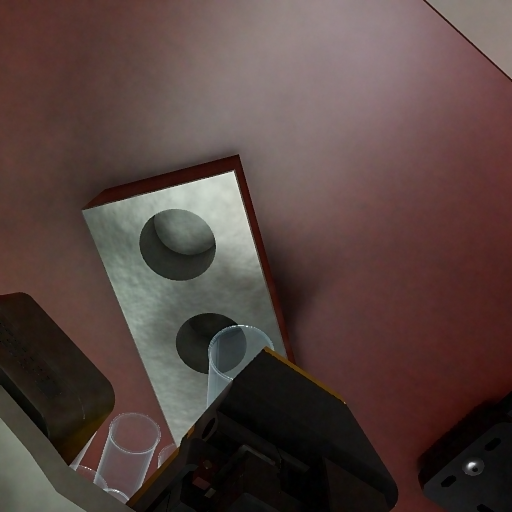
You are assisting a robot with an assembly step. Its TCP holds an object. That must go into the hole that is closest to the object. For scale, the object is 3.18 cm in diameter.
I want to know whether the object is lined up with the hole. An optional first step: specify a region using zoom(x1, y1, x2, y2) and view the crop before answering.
zoom(90, 200, 330, 440)
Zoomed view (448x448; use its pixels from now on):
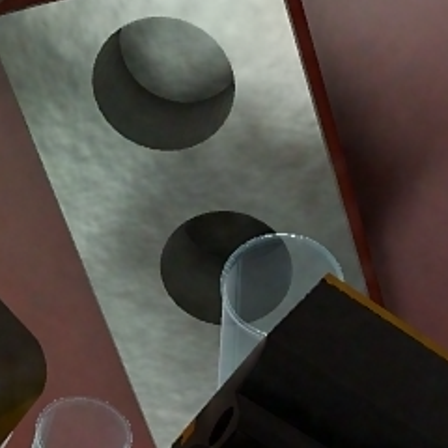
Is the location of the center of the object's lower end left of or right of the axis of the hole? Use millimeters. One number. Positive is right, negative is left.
15.0
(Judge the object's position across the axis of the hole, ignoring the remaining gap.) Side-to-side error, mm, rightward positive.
15.0 mm
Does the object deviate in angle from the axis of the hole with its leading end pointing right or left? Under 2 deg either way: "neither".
neither
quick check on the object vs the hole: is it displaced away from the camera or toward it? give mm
away from the camera, 1.1 mm
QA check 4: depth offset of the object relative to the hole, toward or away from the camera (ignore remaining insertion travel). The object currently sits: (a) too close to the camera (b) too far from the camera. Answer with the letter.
b
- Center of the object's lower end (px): [282, 286]
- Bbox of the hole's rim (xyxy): [160, 211, 292, 325]
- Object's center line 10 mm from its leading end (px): [281, 308]
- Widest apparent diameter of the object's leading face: 124 px
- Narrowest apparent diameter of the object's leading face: 105 px
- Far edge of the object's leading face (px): [275, 337]
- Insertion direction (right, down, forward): [0.01, -0.37, 0.93]
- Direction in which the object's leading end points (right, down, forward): [0.01, -0.37, 0.93]
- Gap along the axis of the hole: 2.9 mm
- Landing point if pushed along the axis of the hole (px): [282, 280]
